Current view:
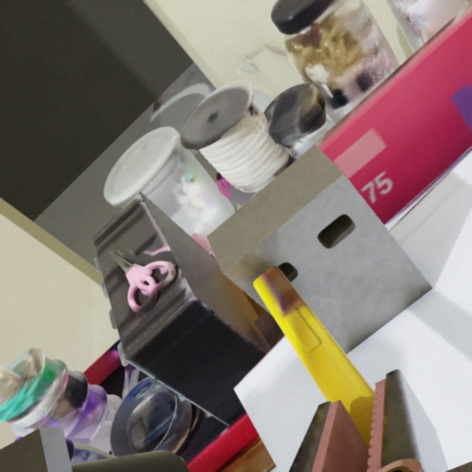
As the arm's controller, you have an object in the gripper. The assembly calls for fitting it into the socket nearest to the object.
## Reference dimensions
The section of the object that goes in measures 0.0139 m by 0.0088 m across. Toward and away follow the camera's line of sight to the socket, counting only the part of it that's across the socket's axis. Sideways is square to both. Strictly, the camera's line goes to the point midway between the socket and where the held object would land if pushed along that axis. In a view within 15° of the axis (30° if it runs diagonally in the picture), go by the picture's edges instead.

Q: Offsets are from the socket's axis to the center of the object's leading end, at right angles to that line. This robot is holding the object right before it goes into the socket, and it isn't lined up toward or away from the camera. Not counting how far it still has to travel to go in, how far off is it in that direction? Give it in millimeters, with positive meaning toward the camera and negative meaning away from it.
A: +6 mm
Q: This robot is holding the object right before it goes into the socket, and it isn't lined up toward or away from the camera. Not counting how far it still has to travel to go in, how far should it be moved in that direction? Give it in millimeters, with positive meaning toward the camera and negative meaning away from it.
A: -6 mm
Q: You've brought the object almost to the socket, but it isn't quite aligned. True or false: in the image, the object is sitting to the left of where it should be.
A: True
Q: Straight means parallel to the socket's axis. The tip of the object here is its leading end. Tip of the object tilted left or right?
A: Left
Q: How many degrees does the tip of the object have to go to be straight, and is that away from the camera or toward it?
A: 7°, toward the camera
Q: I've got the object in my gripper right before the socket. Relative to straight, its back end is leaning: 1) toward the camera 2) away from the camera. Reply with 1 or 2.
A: 1
